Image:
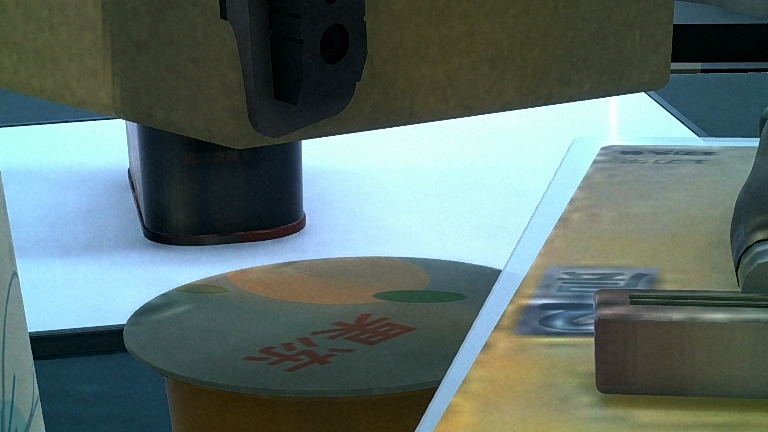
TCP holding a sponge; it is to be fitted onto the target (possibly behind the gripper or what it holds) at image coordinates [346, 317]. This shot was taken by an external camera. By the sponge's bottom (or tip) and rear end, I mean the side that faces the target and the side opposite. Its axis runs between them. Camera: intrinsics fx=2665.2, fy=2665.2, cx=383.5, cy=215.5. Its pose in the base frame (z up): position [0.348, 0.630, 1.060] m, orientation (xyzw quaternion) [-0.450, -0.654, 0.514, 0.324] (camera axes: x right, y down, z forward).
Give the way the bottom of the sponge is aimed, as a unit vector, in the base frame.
[0.08, -0.07, -0.99]
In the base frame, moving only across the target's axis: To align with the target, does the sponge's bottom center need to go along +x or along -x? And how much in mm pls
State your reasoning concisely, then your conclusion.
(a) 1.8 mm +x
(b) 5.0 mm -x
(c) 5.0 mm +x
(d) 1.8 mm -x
Move right ≈ 2.0 mm, along [-0.41, 0.91, 0.00]
Move farther from the camera ≈ 1.1 mm, along [-0.91, -0.41, 0.00]
x: 2.0 × -0.41 + 1.1 × -0.91 = -1.8 mm
So: d
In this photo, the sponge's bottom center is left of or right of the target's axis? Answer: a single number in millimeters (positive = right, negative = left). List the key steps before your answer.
Bottom at [324, 87], target at [346, 317]
Gap along the axis ≈ 43.9 mm
Pushed straight on, it lands at [335, 320]
Its miss has a component of 10.9 px left
Scale that way ≈ 5.43 px/mm
Offset = 10.9 / 5.43 = 2.0 mm
So: -2.0
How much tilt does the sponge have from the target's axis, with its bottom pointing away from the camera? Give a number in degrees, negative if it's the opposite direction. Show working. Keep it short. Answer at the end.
If it were straight, the sponge would be seen about 78° from end-on
It's seen about 80° from end-on
Its rear end leans 80 - 78 = 2° farther from the camera, so its bottom points closer to the camera
So: -2
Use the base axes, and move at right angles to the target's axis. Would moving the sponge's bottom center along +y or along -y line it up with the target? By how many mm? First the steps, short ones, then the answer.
Move right ≈ 2.0 mm, along [-0.41, 0.91, 0.00]
Move farther from the camera ≈ 1.1 mm, along [-0.91, -0.41, 0.00]
y: 2.0 × 0.91 + 1.1 × -0.41 = 1.4 mm
So: 1.4 mm +y
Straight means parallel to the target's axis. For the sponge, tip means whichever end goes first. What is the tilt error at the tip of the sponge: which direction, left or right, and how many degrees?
Left, 6°
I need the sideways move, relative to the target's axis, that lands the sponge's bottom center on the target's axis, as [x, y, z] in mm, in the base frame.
[-1.9, 1.4, 0.0]
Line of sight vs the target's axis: 73 deg
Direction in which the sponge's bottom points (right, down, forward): [-0.06, 0.97, 0.21]
